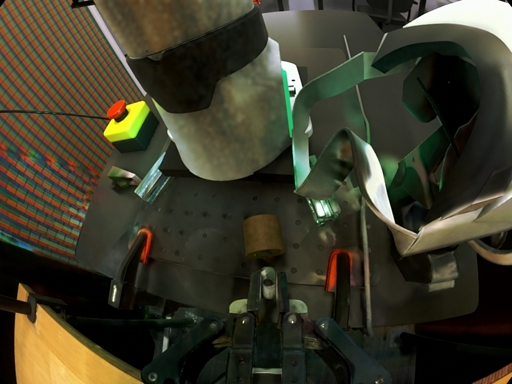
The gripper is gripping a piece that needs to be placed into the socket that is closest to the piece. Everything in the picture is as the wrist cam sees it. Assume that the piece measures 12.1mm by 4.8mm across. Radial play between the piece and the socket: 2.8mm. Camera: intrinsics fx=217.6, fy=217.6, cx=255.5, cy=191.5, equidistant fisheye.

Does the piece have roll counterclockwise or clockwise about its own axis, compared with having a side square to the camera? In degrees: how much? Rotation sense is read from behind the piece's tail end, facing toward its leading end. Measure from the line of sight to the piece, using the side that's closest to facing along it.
Unclear from this view: probably between 16° clockwise and 15° counterclockwise. I'd look again from closer, or from another side.

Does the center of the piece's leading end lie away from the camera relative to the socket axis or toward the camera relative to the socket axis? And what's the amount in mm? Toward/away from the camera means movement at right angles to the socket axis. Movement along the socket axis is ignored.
Hard to tell from this view: somewhere between 10 mm toward and 6 mm away. I'd look again from closer, or from another side.

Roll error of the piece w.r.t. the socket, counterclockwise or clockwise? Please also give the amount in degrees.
Can't tell exactly from this view: probably between 34° clockwise and 3° clockwise. I'd look again from closer, or from another side.

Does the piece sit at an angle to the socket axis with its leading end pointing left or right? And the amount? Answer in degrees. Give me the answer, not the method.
6° right

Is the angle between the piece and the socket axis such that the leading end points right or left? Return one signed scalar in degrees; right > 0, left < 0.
6

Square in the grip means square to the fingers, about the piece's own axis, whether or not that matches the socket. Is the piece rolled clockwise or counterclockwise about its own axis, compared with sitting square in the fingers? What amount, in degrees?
Unclear from this view: probably between 15° clockwise and 16° counterclockwise. A closer look or another angle would help.
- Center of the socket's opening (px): (265, 254)
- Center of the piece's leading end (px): (267, 266)
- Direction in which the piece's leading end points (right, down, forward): [-0.01, -0.89, 0.45]
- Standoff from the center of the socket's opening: 11 mm
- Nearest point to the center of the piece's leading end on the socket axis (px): (267, 267)
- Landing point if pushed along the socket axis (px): (266, 253)
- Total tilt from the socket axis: 6°
